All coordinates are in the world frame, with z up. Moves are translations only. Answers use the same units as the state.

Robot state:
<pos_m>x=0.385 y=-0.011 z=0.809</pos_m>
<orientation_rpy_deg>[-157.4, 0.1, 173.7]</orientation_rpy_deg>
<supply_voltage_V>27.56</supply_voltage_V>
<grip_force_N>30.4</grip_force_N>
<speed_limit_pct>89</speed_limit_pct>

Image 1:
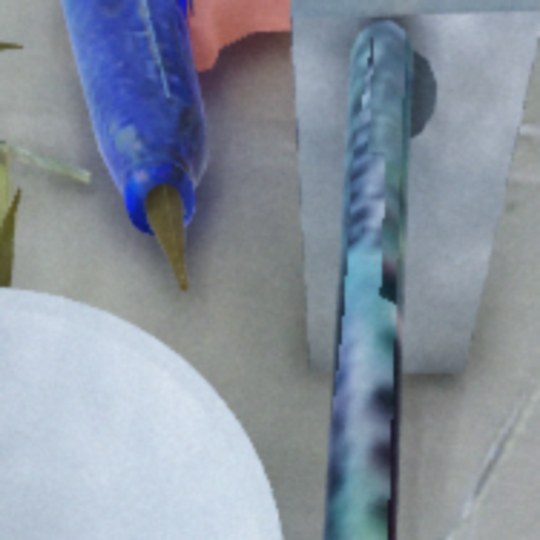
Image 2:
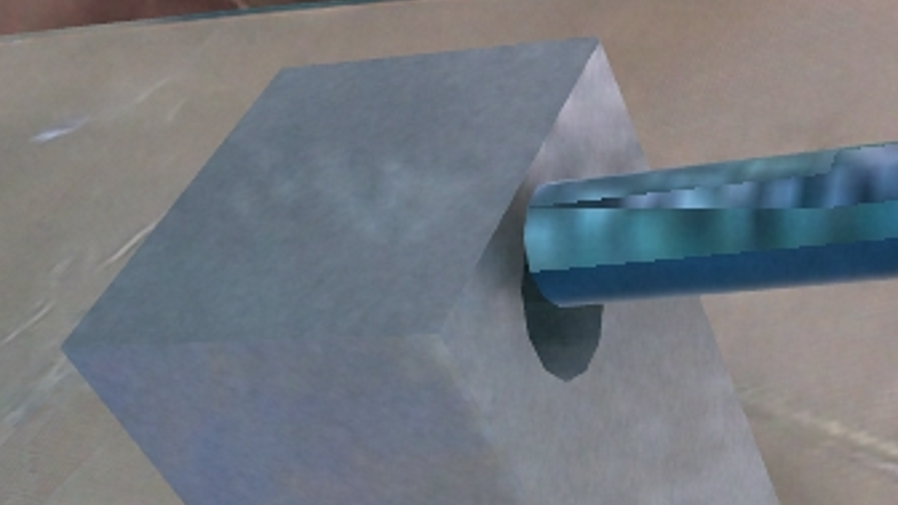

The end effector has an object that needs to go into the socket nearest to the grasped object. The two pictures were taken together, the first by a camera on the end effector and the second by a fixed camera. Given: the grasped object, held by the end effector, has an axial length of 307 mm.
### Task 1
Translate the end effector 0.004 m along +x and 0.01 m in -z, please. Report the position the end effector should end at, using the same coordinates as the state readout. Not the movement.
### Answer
x=0.389 y=-0.011 z=0.799
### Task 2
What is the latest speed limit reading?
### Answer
89%
